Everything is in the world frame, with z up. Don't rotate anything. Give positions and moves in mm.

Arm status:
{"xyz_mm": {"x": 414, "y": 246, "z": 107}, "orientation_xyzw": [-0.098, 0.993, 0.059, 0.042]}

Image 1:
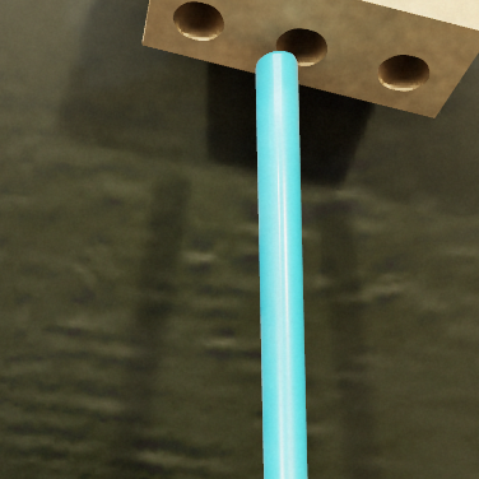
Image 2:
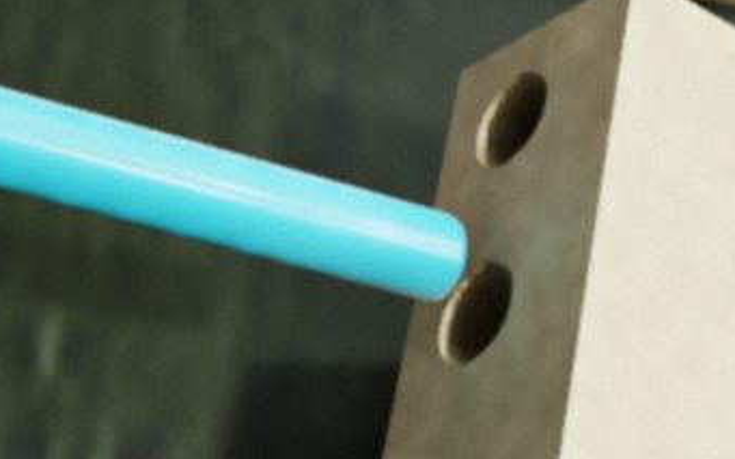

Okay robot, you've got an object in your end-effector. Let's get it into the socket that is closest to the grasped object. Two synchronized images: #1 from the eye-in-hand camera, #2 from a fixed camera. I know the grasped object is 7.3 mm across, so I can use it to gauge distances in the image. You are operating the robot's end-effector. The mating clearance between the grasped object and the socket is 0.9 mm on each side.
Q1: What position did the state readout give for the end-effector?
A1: {"x": 414, "y": 246, "z": 107}
